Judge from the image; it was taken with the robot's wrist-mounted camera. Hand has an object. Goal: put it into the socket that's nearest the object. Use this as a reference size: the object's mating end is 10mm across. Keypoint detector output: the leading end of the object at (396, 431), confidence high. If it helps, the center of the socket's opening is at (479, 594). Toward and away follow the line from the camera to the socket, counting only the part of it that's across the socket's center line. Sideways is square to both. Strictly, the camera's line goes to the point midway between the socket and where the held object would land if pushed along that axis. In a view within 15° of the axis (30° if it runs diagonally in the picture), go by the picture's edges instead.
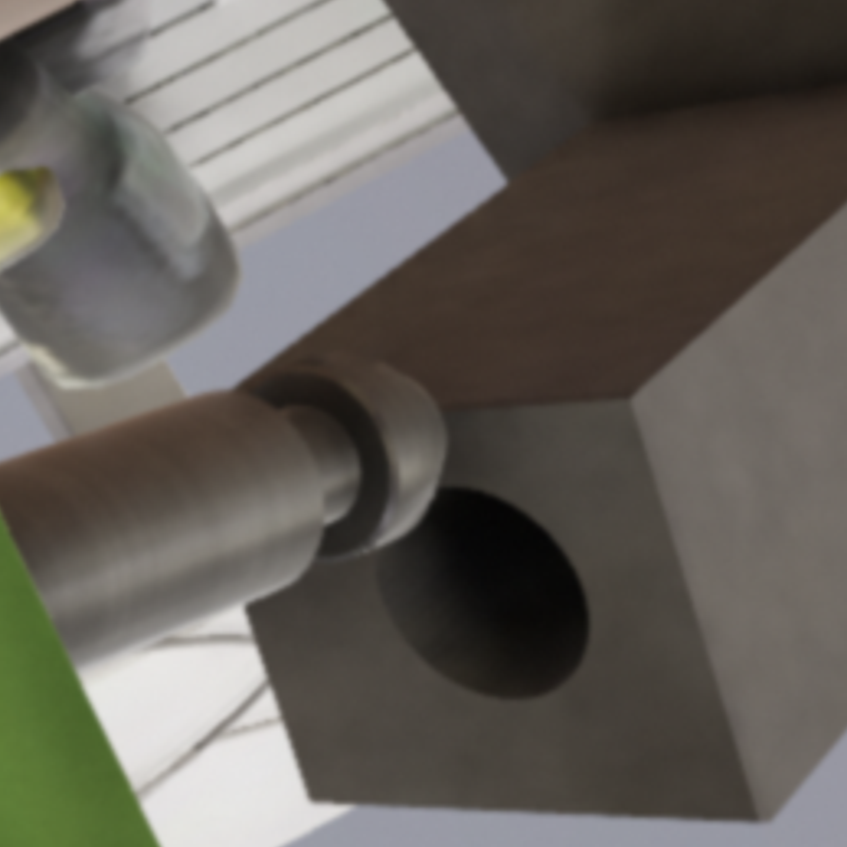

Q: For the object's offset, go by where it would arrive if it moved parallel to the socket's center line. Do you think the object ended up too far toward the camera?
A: Yes
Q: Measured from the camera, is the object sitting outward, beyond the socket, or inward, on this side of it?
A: Inward
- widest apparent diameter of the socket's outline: 243 px
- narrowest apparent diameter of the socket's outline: 177 px
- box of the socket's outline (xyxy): [376, 487, 588, 699]
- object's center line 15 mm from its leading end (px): (222, 497)
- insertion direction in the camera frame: [0.65, -0.37, 0.67]
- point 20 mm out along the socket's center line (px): (280, 778)
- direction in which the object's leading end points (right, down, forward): [0.70, -0.17, 0.70]
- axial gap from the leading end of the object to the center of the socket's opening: 4.8 mm
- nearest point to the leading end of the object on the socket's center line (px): (435, 635)
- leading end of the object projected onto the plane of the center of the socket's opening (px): (442, 393)
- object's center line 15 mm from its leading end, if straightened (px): (237, 561)
